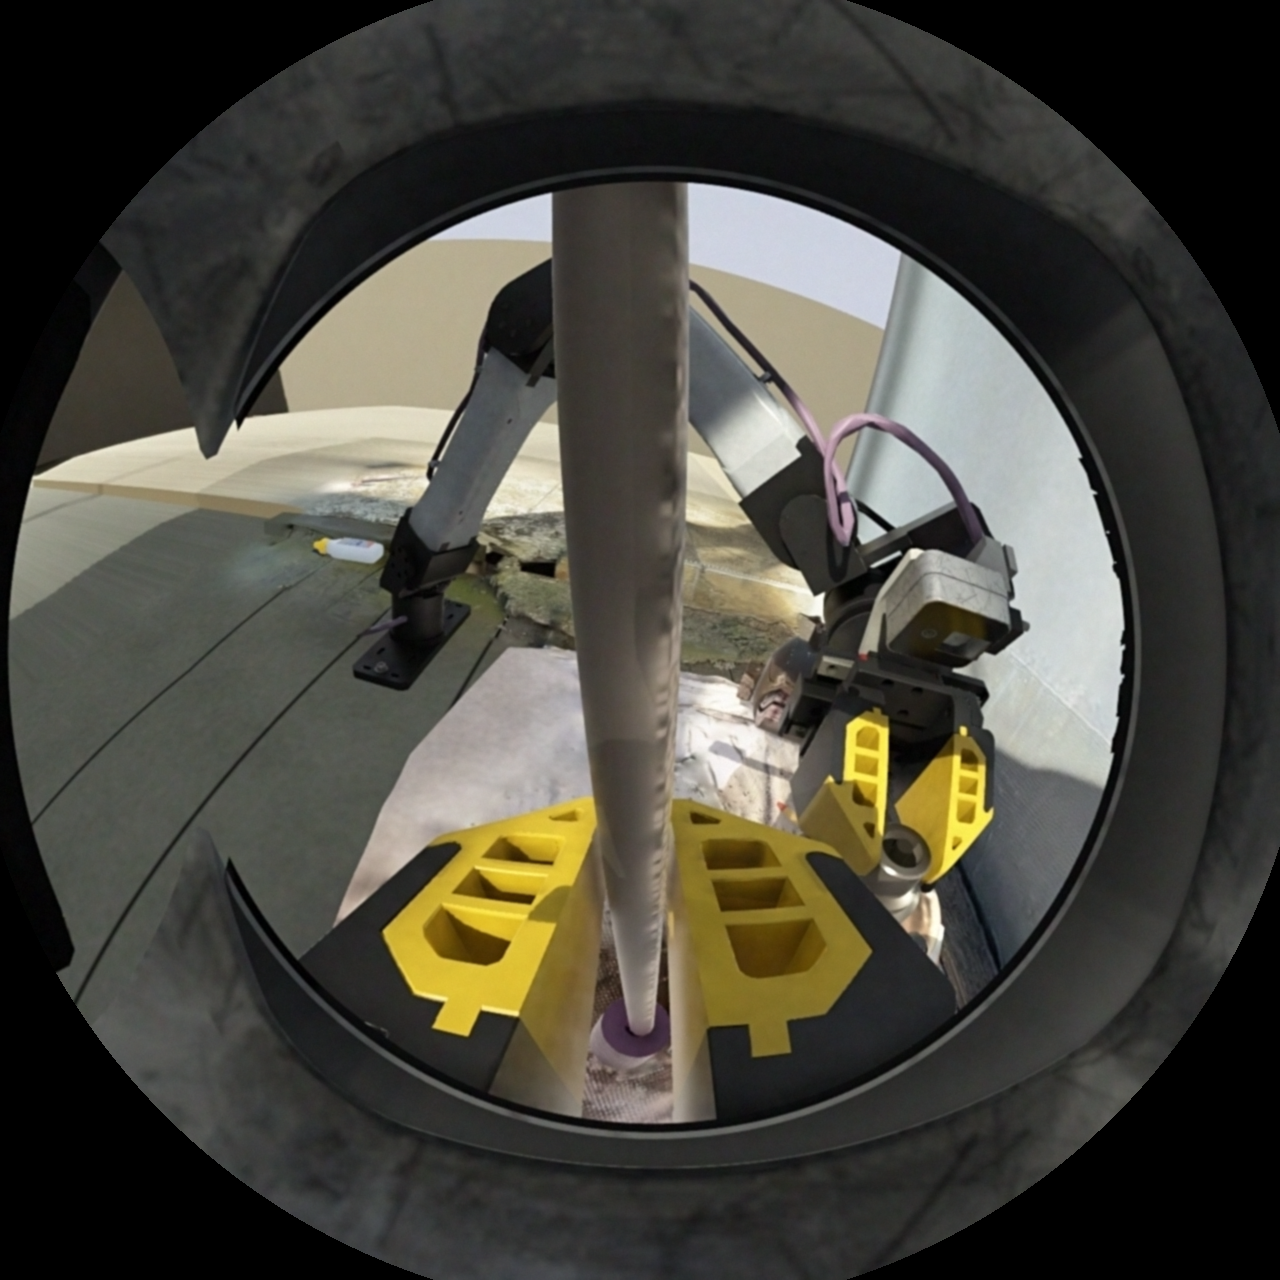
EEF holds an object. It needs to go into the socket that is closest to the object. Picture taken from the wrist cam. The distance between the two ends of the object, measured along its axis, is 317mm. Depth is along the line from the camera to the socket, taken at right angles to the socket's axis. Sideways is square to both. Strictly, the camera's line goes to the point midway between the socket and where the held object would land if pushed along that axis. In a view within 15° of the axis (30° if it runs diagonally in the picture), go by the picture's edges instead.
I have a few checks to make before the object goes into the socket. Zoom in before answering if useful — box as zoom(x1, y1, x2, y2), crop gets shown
zoom(580, 970, 680, 1070)
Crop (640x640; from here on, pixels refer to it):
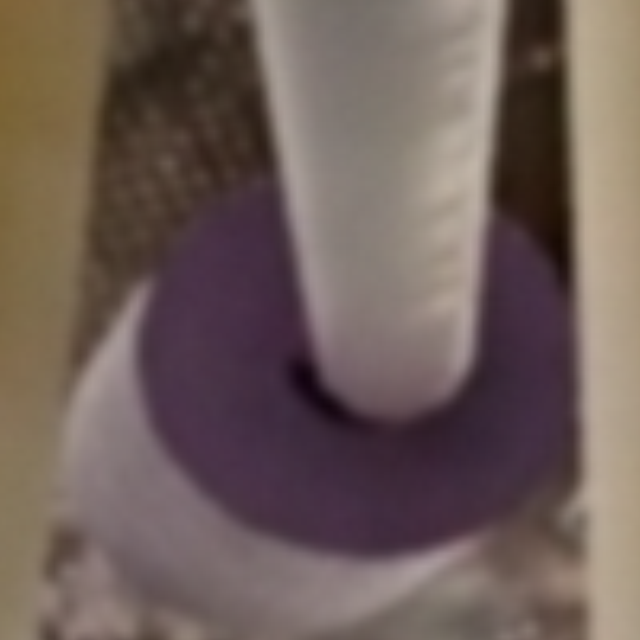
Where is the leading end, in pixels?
x=391, y=355
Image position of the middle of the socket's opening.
x=364, y=357
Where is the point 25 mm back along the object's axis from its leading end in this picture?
x=392, y=303
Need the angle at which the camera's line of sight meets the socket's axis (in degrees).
19°
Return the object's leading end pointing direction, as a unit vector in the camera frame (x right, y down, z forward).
[0.00, 0.84, 0.54]
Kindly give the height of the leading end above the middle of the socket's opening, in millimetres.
1.5 mm
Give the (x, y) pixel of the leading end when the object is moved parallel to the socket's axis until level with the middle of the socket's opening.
x=387, y=359
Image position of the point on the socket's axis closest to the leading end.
x=368, y=353
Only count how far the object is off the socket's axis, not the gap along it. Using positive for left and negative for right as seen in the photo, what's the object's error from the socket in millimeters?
-1.5 mm
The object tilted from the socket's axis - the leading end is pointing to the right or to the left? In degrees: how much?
Right, 6°
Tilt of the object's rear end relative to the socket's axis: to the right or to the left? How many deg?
Left, 6°
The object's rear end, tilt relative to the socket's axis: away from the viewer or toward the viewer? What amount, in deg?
Toward, 12°
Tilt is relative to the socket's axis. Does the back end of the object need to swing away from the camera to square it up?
Yes
